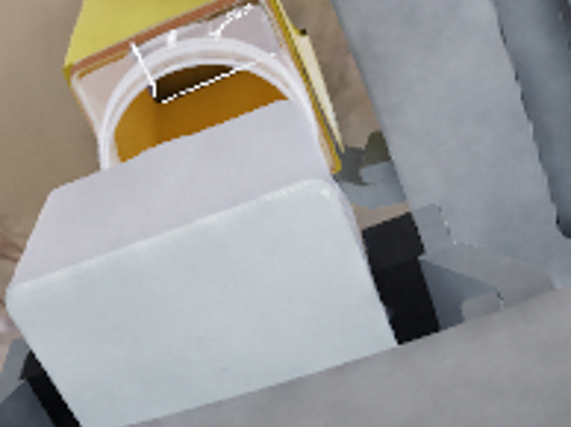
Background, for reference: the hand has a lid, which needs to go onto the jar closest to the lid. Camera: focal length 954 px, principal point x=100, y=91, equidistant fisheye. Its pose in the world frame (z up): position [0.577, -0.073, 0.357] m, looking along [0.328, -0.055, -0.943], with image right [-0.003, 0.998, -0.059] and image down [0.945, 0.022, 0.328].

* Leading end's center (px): x=218, y=254
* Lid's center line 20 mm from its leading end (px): x=221, y=316
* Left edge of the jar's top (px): x=102, y=174
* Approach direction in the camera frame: [0.06, -0.33, 0.94]
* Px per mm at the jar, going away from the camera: 4.1
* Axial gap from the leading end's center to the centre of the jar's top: 34.3 mm
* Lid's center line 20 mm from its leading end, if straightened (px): x=224, y=310
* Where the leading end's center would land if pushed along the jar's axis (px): x=210, y=180
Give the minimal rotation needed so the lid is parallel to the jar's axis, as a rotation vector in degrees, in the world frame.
[-1, -4, 0]
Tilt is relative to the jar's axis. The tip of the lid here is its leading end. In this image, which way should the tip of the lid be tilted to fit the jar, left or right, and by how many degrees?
Left, 2 degrees
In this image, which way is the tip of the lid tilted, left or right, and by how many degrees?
Right, 2 degrees
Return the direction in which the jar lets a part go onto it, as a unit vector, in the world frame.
[0.00, 0.00, -1.00]
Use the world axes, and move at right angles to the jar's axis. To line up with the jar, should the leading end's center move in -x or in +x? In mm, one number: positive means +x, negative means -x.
-4.6
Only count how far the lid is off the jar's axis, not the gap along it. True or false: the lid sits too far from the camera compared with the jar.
True
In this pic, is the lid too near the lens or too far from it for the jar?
Too far
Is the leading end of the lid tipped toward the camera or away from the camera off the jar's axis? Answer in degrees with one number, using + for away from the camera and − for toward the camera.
-4
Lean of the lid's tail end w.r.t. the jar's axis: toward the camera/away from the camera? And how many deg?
4 degrees away
